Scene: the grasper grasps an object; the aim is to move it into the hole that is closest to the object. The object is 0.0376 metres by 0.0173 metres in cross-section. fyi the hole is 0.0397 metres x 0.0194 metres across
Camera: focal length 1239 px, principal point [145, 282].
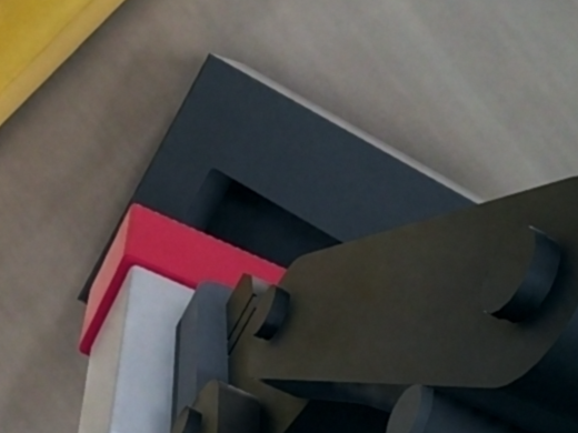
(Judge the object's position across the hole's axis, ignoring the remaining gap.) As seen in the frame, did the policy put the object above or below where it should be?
Below
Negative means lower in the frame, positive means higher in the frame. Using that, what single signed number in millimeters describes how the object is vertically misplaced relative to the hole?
-1.8 mm
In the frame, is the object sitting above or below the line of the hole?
Below
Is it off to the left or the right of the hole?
left
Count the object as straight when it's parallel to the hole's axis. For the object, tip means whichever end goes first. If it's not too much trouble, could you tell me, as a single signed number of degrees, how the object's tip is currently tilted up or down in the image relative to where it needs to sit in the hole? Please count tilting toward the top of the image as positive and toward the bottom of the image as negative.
+18.3°
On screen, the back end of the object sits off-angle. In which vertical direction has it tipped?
Down
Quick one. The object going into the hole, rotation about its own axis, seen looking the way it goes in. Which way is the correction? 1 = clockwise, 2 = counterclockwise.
1
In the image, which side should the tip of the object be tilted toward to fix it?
Right
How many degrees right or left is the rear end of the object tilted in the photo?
13.2° right.
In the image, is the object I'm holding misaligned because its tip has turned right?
No
